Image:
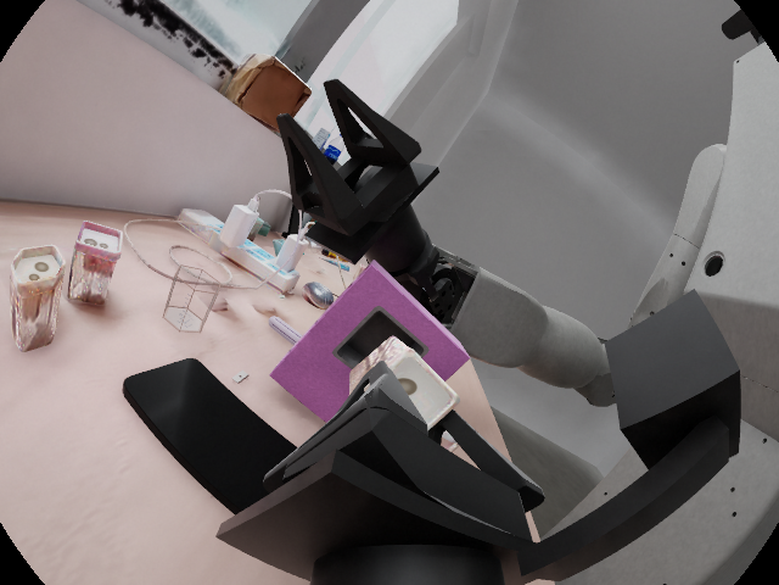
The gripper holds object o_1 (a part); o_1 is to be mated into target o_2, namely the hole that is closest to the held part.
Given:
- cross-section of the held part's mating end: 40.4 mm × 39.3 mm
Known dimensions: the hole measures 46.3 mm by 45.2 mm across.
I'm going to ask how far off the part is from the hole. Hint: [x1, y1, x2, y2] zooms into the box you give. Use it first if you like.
[270, 290, 480, 500]
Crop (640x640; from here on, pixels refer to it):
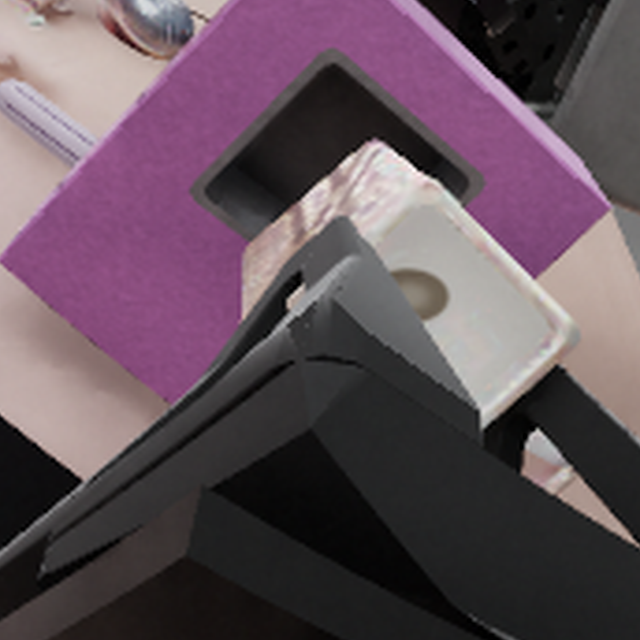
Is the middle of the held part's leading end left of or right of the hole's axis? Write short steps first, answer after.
Leading end at (365, 252), hole at (337, 188)
Gap along the axis ≈ 26.3 mm
Pushed straight in, it lands at (364, 204)
Its miss has a component of 27.0 px right
Scale that way ≈ 4.28 px/mm
Offset = 27.0 / 4.28 = 6.3 mm
So: right
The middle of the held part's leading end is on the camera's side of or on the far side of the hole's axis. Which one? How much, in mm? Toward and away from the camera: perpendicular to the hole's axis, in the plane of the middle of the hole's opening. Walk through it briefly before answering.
Leading end at (365, 252), hole at (337, 188)
Gap along the axis ≈ 26.3 mm
Pushed straight in, it lands at (364, 204)
Its miss has a component of 16.1 px away from the camera
Scale that way ≈ 3.94 px/mm
Offset = 16.1 / 3.94 = 4.1 mm
So: 4.1 mm to the far side
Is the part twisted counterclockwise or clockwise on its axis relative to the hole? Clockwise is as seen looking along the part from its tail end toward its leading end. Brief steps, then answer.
Across its leading end, its midline runs from (298, 310) to (433, 193)
Matched to the hole, that would run from (305, 316) to (427, 186)
So it's rolled about 6° clockwise
So: clockwise
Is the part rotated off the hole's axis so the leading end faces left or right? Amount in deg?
9 deg left
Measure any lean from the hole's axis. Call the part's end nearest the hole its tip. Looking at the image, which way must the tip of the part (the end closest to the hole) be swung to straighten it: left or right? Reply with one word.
right
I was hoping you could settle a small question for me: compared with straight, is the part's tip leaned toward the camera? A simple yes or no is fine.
No
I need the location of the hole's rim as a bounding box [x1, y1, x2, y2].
[200, 54, 474, 309]
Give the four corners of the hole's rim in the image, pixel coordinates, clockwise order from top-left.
(334, 54), (474, 183), (340, 309), (200, 190)
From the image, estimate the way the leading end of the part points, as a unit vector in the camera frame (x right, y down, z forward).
[-0.18, -0.08, 0.98]
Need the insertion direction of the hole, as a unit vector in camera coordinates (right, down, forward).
[-0.01, -0.18, 0.98]
